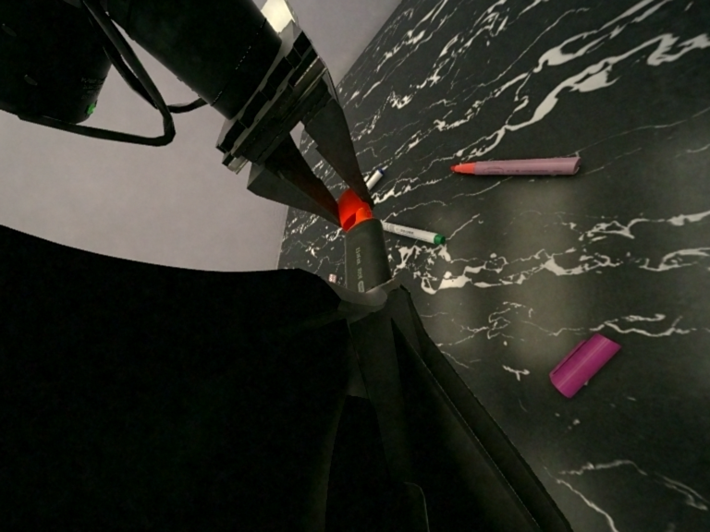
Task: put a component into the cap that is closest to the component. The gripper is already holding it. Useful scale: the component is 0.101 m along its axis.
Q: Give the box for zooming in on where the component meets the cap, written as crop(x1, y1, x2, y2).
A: crop(310, 150, 410, 250)
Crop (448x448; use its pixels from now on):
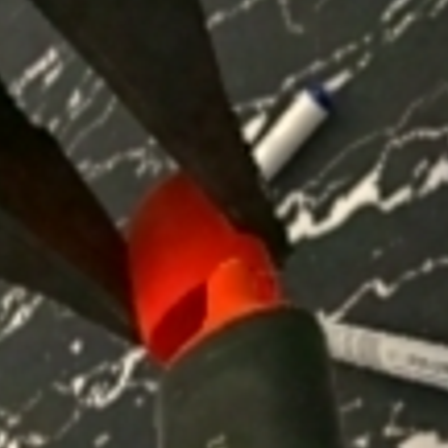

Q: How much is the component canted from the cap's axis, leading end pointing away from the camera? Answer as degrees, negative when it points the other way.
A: 8

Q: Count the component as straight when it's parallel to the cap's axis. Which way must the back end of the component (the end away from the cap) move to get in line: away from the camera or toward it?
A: Away from the camera

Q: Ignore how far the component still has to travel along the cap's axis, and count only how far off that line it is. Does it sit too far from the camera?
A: No.

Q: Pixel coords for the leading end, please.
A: [229, 262]

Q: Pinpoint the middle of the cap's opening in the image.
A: [211, 320]

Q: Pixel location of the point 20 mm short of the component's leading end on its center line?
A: [236, 337]

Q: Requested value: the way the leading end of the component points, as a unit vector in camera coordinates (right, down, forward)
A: [-0.04, -0.75, 0.66]

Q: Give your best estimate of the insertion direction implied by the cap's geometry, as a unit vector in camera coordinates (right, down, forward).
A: [-0.18, -0.81, 0.56]

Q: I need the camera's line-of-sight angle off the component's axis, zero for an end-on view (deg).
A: 34

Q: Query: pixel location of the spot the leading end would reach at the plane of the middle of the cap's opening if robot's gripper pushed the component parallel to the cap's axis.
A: [228, 257]

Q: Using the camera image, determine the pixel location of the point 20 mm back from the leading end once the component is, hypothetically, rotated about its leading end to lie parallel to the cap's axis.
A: [254, 347]

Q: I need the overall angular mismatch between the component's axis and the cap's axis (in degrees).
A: 10
